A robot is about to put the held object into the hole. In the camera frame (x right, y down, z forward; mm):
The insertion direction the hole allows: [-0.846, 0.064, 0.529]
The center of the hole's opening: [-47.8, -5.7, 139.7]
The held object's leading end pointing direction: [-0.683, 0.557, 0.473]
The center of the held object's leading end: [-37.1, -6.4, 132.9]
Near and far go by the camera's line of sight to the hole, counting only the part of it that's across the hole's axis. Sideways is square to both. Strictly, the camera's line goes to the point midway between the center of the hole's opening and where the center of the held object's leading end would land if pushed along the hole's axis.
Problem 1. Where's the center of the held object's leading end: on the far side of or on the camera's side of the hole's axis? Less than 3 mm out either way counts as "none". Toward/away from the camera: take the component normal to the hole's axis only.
none
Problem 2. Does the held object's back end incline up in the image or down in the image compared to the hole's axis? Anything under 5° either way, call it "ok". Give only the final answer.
up
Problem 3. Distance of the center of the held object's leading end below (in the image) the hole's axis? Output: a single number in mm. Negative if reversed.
0
